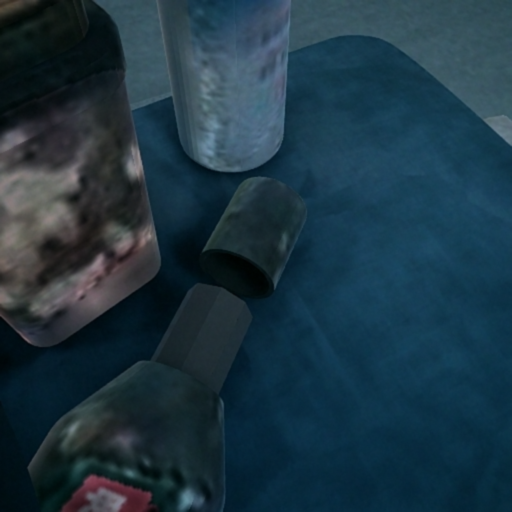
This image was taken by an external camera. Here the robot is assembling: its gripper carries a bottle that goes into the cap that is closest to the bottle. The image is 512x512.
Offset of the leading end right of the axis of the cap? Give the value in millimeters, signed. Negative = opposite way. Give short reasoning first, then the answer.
Leading end at (220,303), cap at (236,275)
Gap along the axis ≈ 12.5 mm
Pushed straight in, it lands at (236,272)
Its miss has a component of 1.2 px left
Scale that way ≈ 3.01 px/mm
Offset = 1.2 / 3.01 = 0.4 mm
Answer: -0.4
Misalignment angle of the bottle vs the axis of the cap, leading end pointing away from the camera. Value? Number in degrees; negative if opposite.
+1
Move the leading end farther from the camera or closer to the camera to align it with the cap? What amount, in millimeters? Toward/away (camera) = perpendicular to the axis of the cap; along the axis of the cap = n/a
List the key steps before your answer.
Leading end at (220,303), cap at (236,275)
Gap along the axis ≈ 12.5 mm
Pushed straight in, it lands at (236,272)
Its miss has a component of 2.2 px closer to the camera
Scale that way ≈ 1.39 px/mm
Offset = 2.2 / 1.39 = 1.6 mm
Answer: Farther, 1.6 mm
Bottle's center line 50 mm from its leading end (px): (143,456)
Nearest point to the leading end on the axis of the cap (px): (220,306)
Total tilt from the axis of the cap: 1 deg
